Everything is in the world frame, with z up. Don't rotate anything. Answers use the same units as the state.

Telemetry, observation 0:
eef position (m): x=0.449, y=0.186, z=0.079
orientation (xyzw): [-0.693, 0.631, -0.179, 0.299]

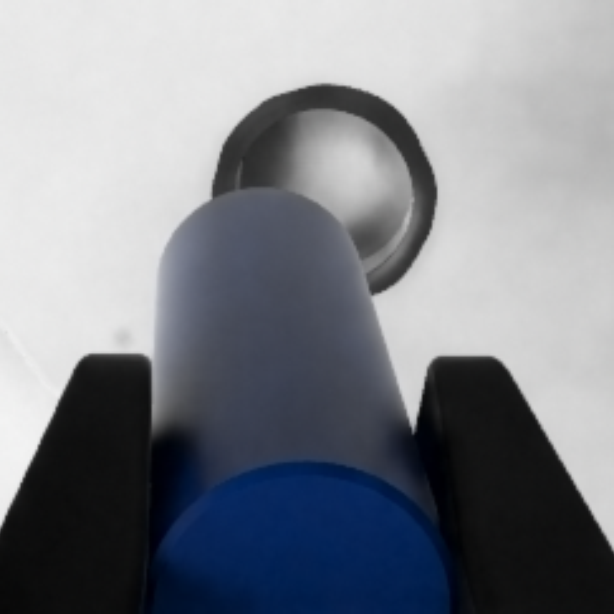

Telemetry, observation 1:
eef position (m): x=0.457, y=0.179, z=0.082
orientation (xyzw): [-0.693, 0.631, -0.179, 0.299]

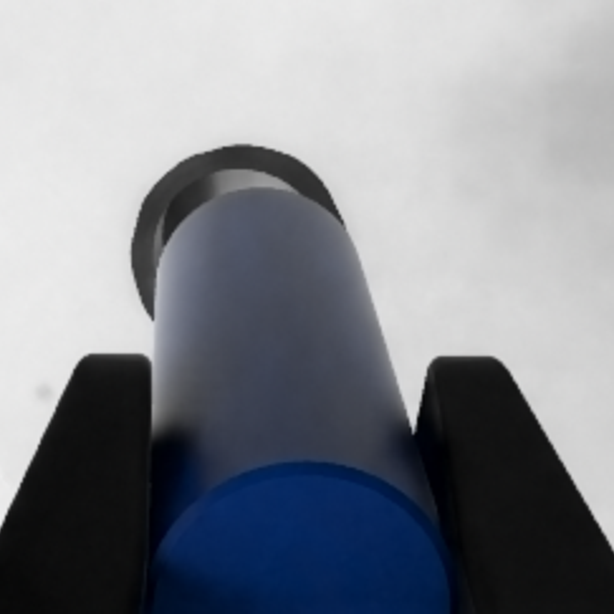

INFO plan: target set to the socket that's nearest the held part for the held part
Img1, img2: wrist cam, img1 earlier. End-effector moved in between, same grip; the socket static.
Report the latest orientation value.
[-0.693, 0.631, -0.179, 0.299]

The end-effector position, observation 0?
x=0.449, y=0.186, z=0.079

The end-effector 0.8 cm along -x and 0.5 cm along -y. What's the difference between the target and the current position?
x=-0.008, y=-0.005, z=0.000
